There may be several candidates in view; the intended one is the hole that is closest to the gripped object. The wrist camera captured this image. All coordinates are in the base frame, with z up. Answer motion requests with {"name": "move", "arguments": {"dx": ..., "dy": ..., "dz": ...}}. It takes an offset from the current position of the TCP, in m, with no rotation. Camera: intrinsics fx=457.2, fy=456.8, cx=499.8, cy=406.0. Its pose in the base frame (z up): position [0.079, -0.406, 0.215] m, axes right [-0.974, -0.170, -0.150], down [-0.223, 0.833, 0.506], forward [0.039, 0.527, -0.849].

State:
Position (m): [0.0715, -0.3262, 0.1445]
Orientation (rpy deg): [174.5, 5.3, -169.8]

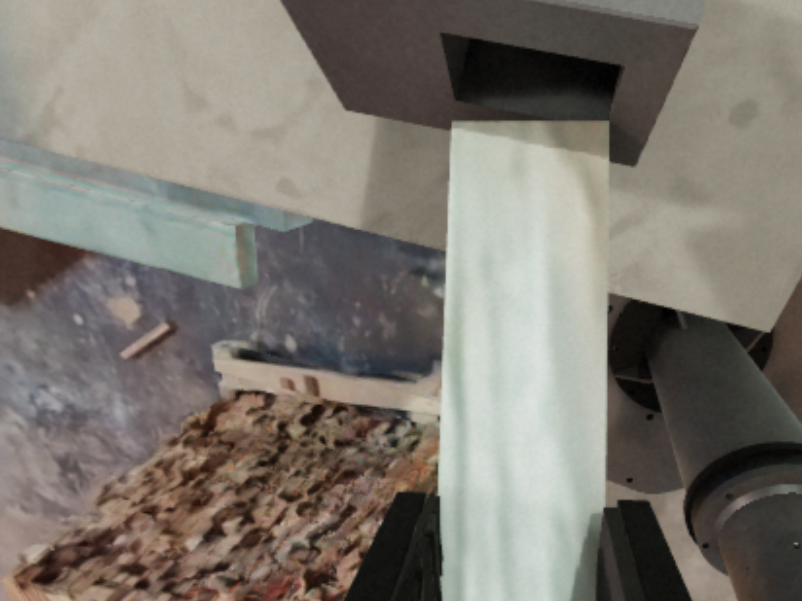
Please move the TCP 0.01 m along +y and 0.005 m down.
{"name": "move", "arguments": {"dx": 0.0000, "dy": 0.0100, "dz": -0.0050}}
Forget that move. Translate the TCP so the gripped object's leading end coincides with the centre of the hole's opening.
{"name": "move", "arguments": {"dx": 0.0011, "dy": -0.0125, "dz": 0.0115}}
